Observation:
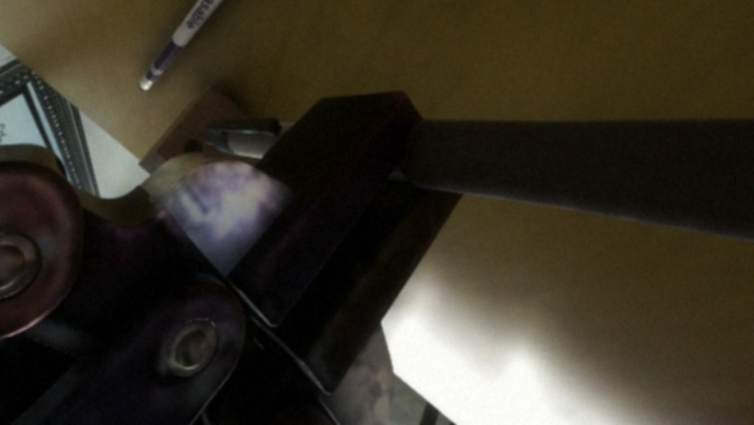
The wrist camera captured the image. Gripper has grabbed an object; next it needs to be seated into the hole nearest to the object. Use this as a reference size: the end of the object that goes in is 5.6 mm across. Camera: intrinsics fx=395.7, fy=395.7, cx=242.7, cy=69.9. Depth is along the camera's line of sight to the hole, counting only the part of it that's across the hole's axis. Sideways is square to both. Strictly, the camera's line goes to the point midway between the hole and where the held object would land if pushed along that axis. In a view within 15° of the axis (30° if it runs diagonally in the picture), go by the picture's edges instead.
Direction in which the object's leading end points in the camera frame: [-0.46, 0.12, 0.88]

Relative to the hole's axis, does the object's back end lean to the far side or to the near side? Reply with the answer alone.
Near side

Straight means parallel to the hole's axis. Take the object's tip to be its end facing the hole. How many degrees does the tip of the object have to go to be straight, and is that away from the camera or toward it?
7°, toward the camera
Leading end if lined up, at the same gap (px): (226, 129)
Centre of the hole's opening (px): (192, 148)
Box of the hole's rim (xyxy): [183, 139, 202, 158]
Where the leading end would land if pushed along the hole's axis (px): (178, 154)
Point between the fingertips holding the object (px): (391, 133)
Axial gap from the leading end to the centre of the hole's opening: 33.7 mm

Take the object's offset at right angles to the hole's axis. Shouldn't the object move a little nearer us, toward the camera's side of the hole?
No

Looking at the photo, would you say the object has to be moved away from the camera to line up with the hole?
Yes

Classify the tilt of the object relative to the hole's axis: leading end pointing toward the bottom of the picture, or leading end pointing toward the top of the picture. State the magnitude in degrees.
13° up

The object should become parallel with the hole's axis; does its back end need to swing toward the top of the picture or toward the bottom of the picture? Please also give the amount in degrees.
13° up
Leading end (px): (210, 136)
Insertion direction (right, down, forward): [-0.46, 0.36, 0.81]
